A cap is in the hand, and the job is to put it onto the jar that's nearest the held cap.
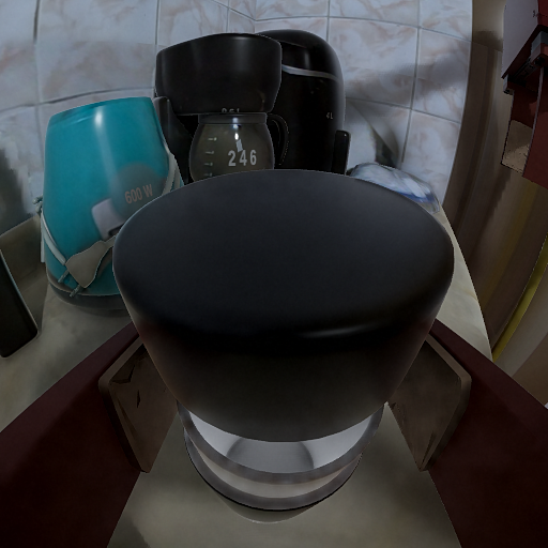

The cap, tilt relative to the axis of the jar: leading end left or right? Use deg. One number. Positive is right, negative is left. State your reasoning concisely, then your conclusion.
Leading end at (282, 317)
20 mm back along its center line: (283, 221)
If it were straight, that would be at (292, 221)
The difference has a component of 8.5 px left
At about 6.61 px/mm, that's 8.5 / 6.61 = 1.3 mm
Its rear end leans asin(1.3 / 20) = 4° that way, so its leading end points right
=> 4
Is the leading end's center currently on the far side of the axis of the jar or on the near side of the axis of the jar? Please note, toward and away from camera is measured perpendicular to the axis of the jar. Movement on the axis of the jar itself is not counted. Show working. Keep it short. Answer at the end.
Leading end at (282, 317), jar at (282, 376)
Gap along the axis ≈ 8.2 mm
Pushed straight on, it lands at (280, 344)
Its miss has a component of 31.8 px to the far side
Scale that way ≈ 3.87 px/mm
Offset = 31.8 / 3.87 = 8.2 mm
=> Far side
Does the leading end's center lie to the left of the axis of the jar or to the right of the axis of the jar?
Left
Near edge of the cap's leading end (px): (266, 443)
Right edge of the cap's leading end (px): (406, 321)
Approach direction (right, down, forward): [-0.05, 0.82, 0.57]
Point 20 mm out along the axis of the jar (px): (292, 298)
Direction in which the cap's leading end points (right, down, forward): [0.01, 0.82, 0.58]
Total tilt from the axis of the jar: 4 degrees
